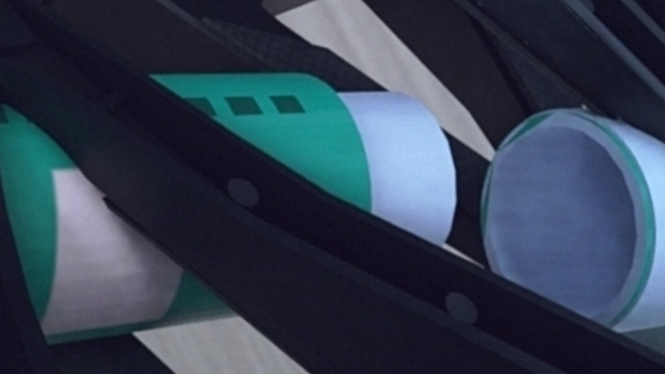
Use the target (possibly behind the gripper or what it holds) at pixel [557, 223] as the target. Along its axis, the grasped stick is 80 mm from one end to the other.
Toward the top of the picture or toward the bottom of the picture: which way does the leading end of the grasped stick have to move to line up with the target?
down
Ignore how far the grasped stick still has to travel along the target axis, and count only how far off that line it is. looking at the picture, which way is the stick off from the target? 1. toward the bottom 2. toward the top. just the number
2
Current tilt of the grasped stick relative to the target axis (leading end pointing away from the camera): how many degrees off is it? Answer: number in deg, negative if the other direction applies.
0.7
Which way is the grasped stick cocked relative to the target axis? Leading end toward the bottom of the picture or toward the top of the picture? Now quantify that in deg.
up, 0.9°
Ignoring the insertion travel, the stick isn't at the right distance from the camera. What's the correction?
Bring it closer to the camera.
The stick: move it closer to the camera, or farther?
Closer
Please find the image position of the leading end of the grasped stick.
[392, 182]
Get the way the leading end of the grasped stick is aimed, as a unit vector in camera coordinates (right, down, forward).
[0.84, -0.02, 0.54]
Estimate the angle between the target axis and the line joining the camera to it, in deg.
43.8°
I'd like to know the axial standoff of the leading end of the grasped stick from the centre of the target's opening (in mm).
15.1 mm
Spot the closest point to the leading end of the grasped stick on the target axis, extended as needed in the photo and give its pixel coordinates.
[452, 232]
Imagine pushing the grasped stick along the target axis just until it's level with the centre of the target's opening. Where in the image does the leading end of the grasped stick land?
[495, 176]
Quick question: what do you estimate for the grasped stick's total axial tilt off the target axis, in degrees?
1.1°
